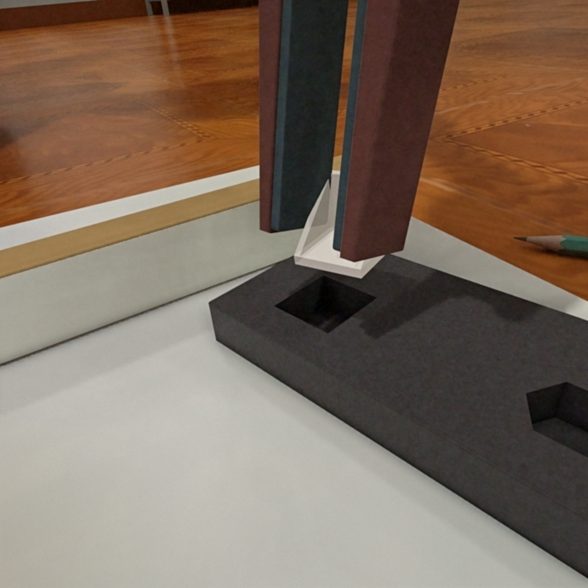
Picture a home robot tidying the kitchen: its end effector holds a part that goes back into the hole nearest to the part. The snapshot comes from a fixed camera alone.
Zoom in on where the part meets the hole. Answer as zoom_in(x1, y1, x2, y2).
zoom_in(200, 120, 480, 400)
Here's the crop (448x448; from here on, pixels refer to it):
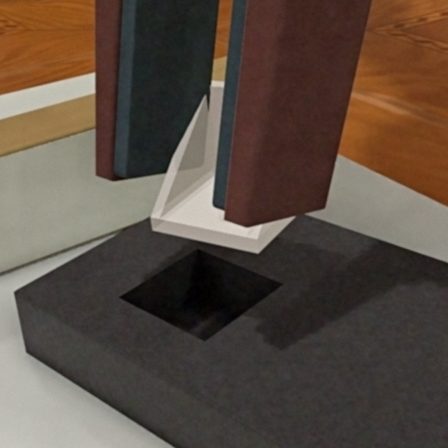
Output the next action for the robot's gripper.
Tilt the part's top 4° to the right, pivoting on its lower end. Turn it 9° clockwise, as seen from its top. Move the part 6.8 mm to the left. Then guide it straight in.
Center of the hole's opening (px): (200, 290)
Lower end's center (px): (235, 212)
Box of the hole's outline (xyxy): [118, 248, 283, 341]
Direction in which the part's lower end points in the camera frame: [0.14, 0.84, 0.52]
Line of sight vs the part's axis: 62°
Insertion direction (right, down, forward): [0.07, 0.84, 0.54]
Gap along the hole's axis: 16.6 mm
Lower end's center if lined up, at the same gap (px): (197, 213)
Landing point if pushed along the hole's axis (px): (237, 289)
